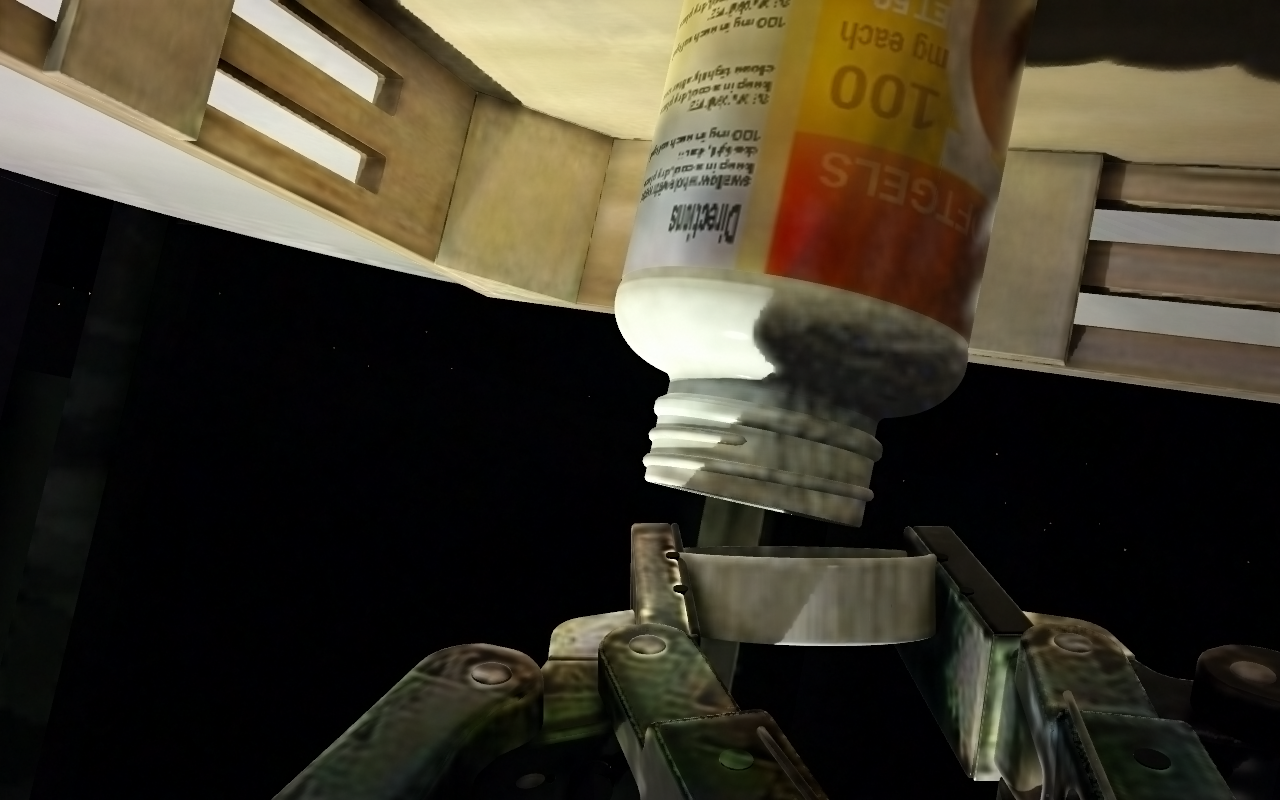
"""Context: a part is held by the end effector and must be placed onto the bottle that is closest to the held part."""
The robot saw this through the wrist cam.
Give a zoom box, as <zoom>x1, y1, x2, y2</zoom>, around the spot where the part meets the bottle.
<zoom>590, 190, 1170, 770</zoom>
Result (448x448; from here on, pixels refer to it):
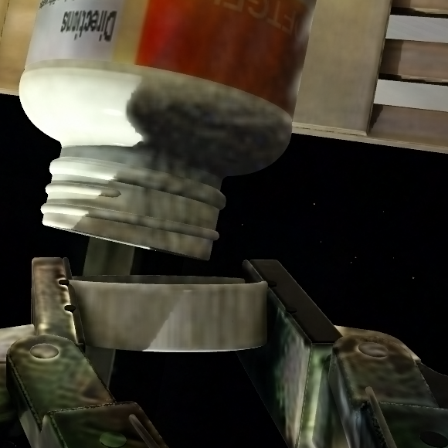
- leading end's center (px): (161, 279)
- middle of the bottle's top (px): (124, 242)
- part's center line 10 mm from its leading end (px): (162, 331)
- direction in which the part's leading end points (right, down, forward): [0.01, -1.00, 0.10]
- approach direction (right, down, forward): [0.22, -0.97, 0.09]
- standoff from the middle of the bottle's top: 5.6 mm
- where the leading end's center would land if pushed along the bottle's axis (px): (167, 251)

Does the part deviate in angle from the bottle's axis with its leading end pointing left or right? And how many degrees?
12 deg left

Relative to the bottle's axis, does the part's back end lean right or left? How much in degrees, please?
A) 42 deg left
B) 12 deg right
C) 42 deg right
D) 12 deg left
B

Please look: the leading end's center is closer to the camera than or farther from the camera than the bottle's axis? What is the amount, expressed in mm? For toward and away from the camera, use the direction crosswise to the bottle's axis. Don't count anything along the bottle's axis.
Unclear from this view: probably between 25.0 mm closer and 2.0 mm farther. I'd look again from closer, or from another side.
